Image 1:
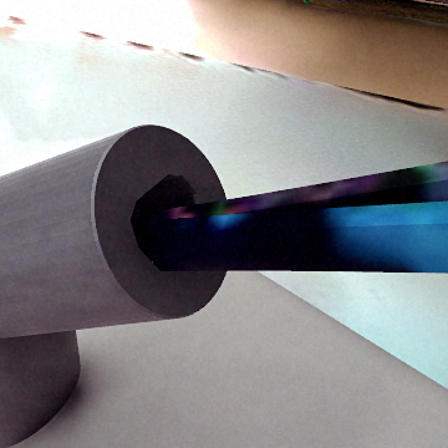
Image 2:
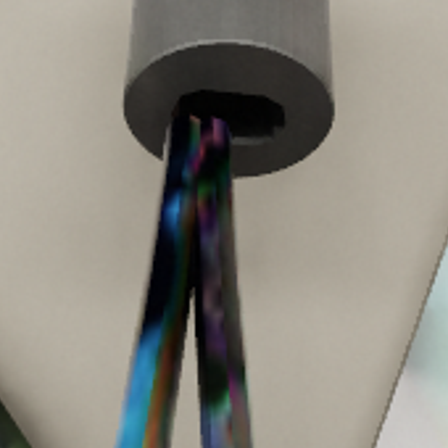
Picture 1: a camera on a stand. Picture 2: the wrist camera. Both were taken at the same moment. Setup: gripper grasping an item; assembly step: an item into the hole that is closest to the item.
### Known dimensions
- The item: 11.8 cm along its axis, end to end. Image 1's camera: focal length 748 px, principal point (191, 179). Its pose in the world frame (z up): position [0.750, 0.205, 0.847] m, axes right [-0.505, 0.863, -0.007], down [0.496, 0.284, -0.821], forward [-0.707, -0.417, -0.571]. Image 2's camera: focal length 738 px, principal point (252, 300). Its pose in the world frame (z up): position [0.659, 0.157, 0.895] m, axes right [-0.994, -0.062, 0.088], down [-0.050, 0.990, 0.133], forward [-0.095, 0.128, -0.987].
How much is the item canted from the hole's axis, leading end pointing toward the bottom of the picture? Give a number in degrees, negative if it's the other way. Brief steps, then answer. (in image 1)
Leading end at (165, 240)
50 mm back along its center line: (417, 216)
If it were straight, that would be at (405, 189)
The difference has a component of 29.4 px toward the bottom of the picture
At about 6.8 px/mm, that's 29.4 / 6.8 = 4.3 mm
Its rear end leans asin(4.3 / 50) = 5° that way, so its leading end points toward the top of the picture
Final answer: -5
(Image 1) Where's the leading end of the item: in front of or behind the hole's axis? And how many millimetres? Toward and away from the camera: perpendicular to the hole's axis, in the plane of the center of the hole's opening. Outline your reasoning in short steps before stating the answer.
Image 1: leading end at (165, 240), hole at (169, 219)
Image 2: leading end at (198, 131), hole at (229, 119)
Let g be the gap along the axis, d the offset away from image 1's camera, and s the offset downward in image 1
s ≈ 3.9 mm
In image 1 it looks -1.6 mm out along the axis: 0.72 g + 0.69 d - 0.01 s = -1.6
In image 2 it looks -5.5 mm across the axis (right is positive): 0.88 d - 0.47 s = -5.5
Solving: g = 1.8 mm, d = -4.2 mm
Final answer: 4.2 mm in front
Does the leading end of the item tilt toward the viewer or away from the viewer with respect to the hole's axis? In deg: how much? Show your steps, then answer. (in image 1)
Leading end at (165, 240)
50 mm back along its center line: (417, 216)
If it were straight, that would be at (405, 189)
The difference has a component of 6.9 px away from the viewer
At about 3.06 px/mm, that's 6.9 / 3.06 = 2.3 mm
Its rear end leans asin(2.3 / 50) = 3° that way, so its leading end points toward the viewer
Final answer: 3° toward
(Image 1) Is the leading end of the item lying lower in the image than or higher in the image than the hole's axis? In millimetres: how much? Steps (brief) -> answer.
Leading end at (165, 240), hole at (169, 219)
Gap along the axis ≈ 1.8 mm
Pushed straight in, it lands at (159, 241)
Its miss has a component of 20.0 px toward the bottom of the picture
Scale that way ≈ 5.15 px/mm
Offset = 20.0 / 5.15 = 3.9 mm
Final answer: 3.9 mm lower
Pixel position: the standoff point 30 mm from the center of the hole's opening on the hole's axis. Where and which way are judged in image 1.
(293, 189)
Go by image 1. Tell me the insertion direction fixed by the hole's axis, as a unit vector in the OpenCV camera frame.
[-0.72, 0.20, 0.66]
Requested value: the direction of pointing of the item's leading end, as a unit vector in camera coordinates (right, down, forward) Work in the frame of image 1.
[-0.77, 0.12, 0.63]
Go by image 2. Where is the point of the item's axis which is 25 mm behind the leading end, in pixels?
(193, 256)
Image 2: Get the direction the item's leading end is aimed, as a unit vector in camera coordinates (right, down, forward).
[0.01, -0.94, 0.33]
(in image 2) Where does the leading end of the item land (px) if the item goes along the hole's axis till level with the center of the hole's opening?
(199, 123)
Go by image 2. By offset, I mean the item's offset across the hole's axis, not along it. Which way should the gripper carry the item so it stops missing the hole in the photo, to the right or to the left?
It should carry it to the right.
